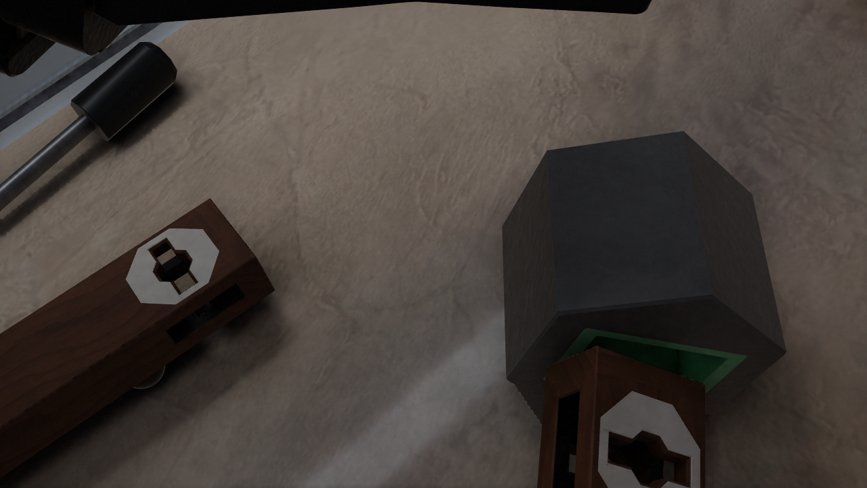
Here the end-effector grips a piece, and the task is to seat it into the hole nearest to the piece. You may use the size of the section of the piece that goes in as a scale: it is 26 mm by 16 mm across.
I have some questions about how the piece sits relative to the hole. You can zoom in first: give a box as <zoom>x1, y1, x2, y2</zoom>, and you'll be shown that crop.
<zoom>460, 178, 770, 488</zoom>
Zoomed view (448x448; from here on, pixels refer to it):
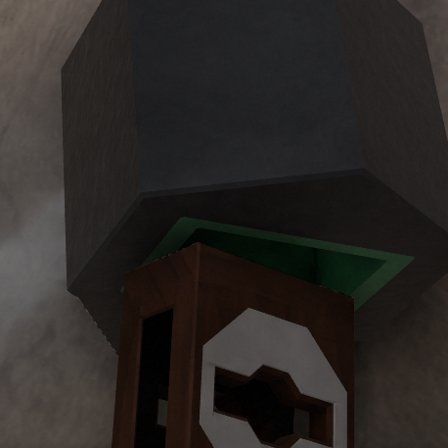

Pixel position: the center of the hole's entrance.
[264, 275]

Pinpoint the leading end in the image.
[239, 284]

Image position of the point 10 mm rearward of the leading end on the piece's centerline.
[236, 357]

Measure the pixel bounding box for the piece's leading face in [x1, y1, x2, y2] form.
[123, 240, 355, 323]

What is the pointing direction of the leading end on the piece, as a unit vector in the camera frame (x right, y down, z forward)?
[0.13, -0.88, 0.46]

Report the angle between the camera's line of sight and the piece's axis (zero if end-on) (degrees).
69

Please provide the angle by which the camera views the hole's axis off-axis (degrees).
62

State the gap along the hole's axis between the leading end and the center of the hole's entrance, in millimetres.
4.0

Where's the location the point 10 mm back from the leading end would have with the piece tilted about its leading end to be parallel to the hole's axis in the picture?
[246, 353]

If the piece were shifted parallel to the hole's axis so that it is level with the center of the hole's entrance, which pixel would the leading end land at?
[236, 257]

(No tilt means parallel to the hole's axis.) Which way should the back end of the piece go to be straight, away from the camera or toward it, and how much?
Toward the camera, 7 degrees.

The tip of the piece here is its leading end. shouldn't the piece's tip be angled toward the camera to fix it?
no

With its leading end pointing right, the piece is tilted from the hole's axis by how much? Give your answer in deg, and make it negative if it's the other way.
8

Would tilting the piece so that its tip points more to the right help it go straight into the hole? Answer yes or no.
no

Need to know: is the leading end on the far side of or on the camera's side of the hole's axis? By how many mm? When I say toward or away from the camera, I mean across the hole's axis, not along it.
5.5 mm to the camera's side

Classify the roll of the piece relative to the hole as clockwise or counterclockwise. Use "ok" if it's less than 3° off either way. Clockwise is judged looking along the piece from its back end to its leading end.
clockwise

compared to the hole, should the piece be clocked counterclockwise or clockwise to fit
counterclockwise
